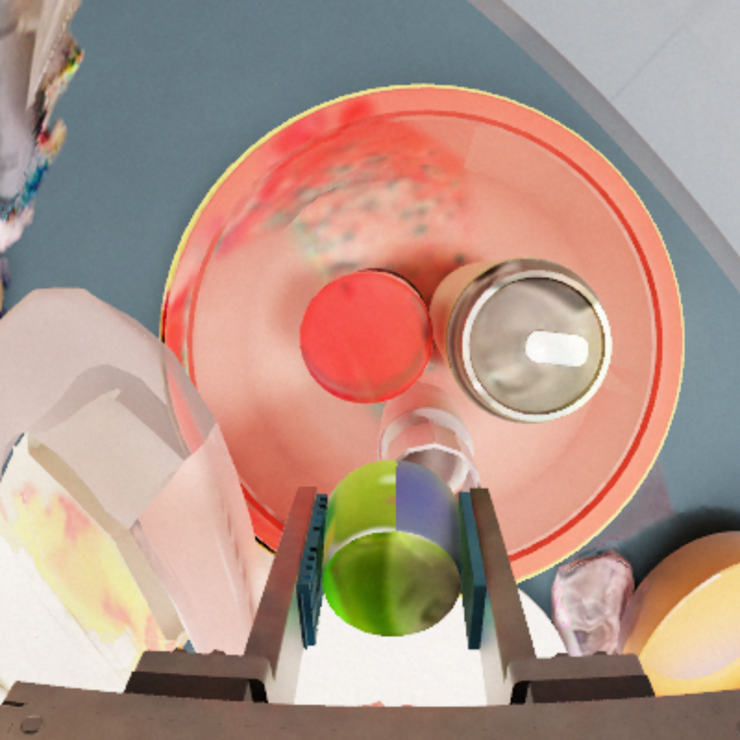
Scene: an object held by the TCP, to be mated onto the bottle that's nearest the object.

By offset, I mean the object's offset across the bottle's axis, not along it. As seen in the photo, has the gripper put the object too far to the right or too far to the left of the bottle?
It has put it too far to the left.

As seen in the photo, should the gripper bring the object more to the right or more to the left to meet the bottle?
It should bring it more to the right.

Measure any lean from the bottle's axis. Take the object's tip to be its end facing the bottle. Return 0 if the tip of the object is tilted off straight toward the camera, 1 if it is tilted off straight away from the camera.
0

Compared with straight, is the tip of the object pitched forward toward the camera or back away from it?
The tip is pitched forward toward the camera.
